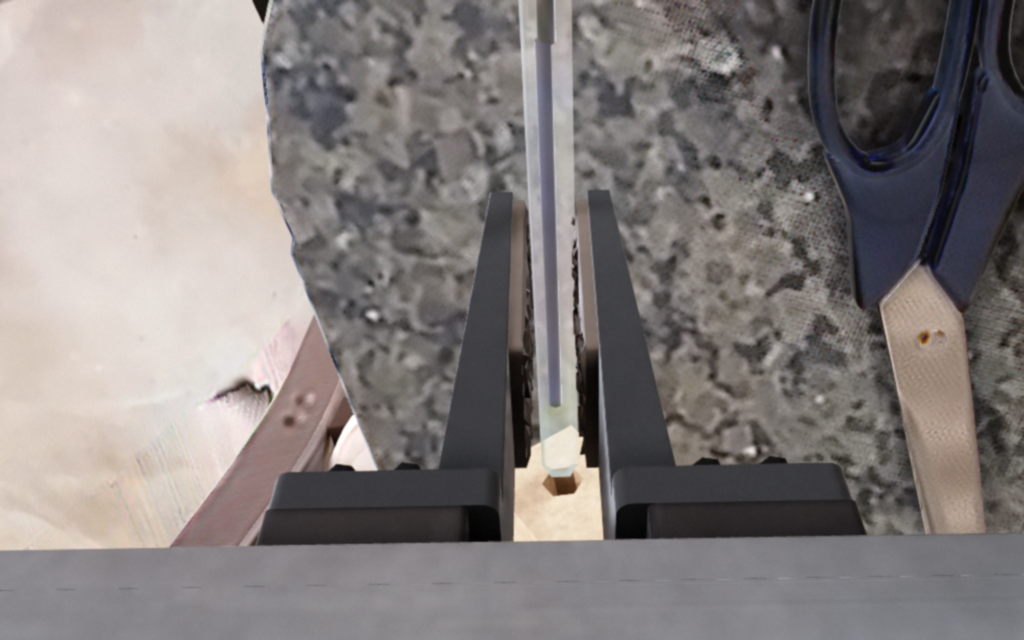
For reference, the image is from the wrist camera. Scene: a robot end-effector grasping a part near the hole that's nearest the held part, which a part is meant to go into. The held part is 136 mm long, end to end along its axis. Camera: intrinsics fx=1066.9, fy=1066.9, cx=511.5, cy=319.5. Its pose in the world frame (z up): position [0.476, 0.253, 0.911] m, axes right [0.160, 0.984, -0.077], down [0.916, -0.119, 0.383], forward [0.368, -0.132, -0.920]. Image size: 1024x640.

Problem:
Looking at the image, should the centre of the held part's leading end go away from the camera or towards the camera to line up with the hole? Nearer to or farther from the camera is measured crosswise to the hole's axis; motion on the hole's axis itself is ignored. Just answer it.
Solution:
Towards
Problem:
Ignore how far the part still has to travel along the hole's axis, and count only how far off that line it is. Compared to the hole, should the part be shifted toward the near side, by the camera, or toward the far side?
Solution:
Toward the near side, 1 mm.
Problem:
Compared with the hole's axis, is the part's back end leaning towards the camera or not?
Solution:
Yes
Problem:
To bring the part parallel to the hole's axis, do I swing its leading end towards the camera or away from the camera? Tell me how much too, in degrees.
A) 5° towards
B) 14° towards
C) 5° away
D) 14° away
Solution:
A
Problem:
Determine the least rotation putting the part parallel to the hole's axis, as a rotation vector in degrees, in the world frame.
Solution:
[2, -4, 7]
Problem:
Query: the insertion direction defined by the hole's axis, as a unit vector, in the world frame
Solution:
[0.96, 0.00, -0.29]
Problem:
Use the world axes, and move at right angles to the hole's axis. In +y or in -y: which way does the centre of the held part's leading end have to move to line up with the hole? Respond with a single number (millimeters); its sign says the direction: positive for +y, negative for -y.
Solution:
0
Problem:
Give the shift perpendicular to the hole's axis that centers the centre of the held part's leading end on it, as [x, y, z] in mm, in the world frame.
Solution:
[0.4, 0.1, 1.4]
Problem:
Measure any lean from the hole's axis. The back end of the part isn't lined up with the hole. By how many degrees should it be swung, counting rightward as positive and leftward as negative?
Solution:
-7°
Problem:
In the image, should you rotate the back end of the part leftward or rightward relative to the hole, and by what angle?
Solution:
Leftward, 7°
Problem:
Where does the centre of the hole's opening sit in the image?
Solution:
(562, 481)
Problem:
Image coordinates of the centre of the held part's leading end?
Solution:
(560, 465)
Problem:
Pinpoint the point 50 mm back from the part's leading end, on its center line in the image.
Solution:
(554, 295)
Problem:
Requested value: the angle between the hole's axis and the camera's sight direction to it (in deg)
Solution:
43°
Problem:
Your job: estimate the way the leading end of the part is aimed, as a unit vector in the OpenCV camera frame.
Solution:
[0.05, 0.74, 0.67]
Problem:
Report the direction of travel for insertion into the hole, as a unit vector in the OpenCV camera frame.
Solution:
[0.18, 0.77, 0.62]
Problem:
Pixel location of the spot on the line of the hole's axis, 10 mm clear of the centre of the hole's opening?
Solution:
(556, 450)
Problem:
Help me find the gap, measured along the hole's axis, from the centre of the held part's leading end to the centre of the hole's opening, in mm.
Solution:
4 mm
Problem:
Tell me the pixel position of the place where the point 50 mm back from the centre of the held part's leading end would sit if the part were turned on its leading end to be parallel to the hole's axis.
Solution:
(521, 287)
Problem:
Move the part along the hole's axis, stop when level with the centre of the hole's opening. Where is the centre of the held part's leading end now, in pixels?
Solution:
(562, 476)
